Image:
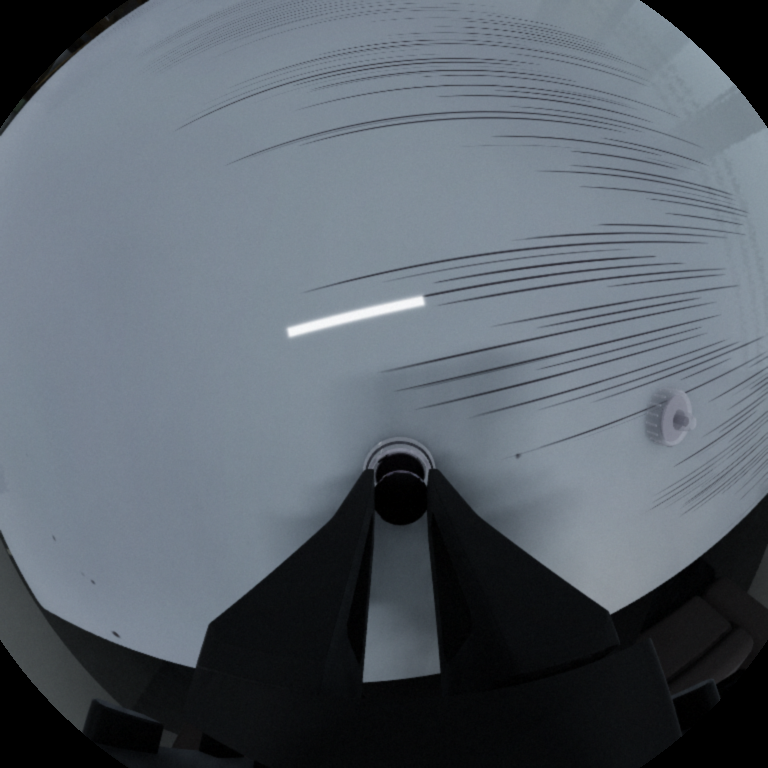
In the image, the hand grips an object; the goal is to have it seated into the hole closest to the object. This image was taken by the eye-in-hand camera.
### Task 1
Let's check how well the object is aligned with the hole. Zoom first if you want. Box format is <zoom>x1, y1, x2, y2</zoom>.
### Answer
<zoom>330, 420, 440, 530</zoom>
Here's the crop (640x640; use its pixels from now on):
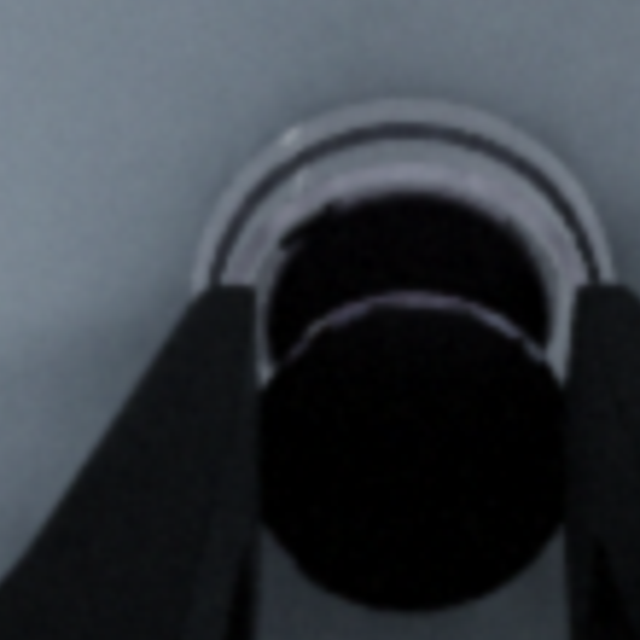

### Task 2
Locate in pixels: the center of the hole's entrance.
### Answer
(406, 342)

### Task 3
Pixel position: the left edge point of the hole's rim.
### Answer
(238, 355)

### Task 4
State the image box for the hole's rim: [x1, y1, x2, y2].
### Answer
[238, 186, 572, 489]

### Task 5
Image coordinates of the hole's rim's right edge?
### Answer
(574, 325)

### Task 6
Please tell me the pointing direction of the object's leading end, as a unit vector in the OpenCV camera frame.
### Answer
[0.02, 0.10, 0.99]

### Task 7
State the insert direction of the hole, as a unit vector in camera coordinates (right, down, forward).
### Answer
[0.01, -0.10, 0.99]

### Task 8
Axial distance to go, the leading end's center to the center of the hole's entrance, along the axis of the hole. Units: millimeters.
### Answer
11.2 mm

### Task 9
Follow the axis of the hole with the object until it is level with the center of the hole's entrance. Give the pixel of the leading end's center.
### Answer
(405, 375)

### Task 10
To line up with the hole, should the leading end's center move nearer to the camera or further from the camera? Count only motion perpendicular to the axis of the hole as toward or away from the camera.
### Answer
nearer

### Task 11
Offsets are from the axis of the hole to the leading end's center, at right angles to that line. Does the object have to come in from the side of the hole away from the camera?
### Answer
Yes

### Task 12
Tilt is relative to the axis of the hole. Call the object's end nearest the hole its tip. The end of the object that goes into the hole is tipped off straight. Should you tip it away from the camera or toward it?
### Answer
toward

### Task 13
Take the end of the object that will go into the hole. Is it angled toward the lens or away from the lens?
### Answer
Away from the lens
